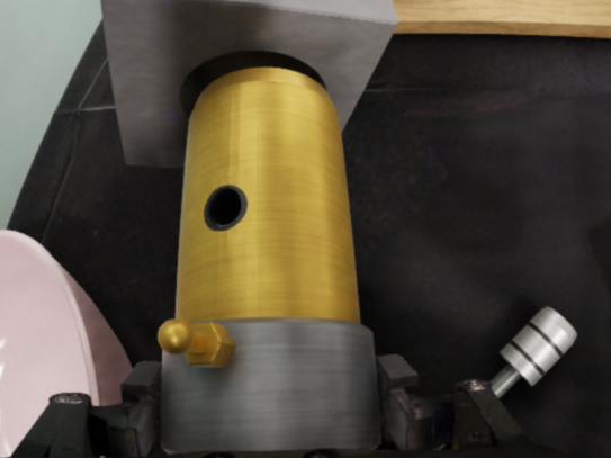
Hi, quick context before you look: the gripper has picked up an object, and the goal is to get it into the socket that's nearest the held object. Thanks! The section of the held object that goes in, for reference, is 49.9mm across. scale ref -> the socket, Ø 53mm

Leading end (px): (264, 111)
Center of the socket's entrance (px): (253, 100)
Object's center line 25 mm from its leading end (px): (264, 176)
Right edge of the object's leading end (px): (332, 111)
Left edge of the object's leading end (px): (195, 112)
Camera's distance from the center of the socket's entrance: 17.1 cm
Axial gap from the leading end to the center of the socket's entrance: 8.6 mm
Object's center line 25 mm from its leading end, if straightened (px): (265, 177)
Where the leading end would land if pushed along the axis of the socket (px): (263, 91)
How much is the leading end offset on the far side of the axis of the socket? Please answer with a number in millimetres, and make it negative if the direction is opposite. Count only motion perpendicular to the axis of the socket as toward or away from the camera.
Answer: -5.1
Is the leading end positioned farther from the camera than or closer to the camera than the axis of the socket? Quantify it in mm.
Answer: 5.1 mm closer
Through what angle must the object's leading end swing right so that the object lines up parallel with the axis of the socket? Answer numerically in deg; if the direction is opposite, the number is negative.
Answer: -1
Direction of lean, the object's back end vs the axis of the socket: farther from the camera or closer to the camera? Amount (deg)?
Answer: 1 degree closer
